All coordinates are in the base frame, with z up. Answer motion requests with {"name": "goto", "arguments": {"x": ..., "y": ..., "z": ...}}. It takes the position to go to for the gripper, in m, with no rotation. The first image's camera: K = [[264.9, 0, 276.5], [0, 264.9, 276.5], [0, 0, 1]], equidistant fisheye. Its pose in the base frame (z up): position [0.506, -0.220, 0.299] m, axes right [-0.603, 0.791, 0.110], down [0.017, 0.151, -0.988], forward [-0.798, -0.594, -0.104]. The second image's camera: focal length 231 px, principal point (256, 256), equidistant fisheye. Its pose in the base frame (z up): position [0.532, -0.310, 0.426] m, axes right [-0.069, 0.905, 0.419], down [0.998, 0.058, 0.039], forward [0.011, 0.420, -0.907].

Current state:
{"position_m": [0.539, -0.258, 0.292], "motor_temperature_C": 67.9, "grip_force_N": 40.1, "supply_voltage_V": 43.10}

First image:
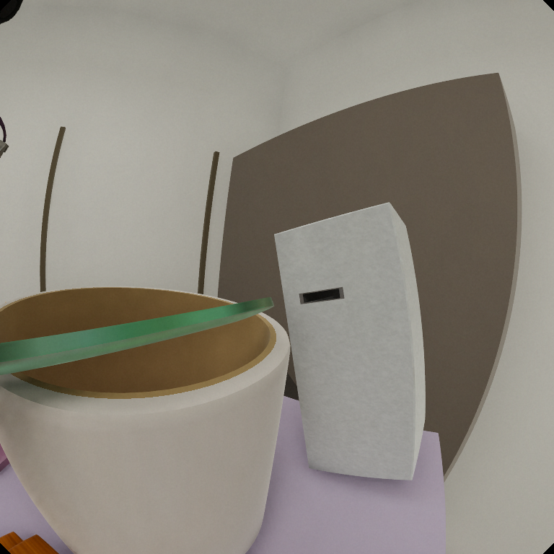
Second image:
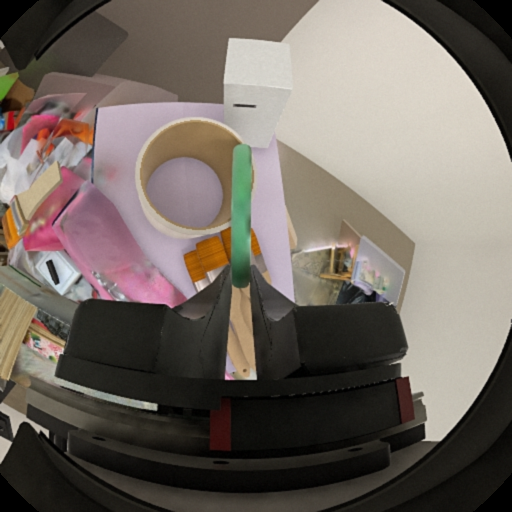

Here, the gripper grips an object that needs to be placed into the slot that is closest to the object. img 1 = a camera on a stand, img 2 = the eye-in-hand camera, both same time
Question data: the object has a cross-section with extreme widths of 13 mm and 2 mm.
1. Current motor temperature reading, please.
67.9 C

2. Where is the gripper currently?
[0.539, -0.258, 0.292]
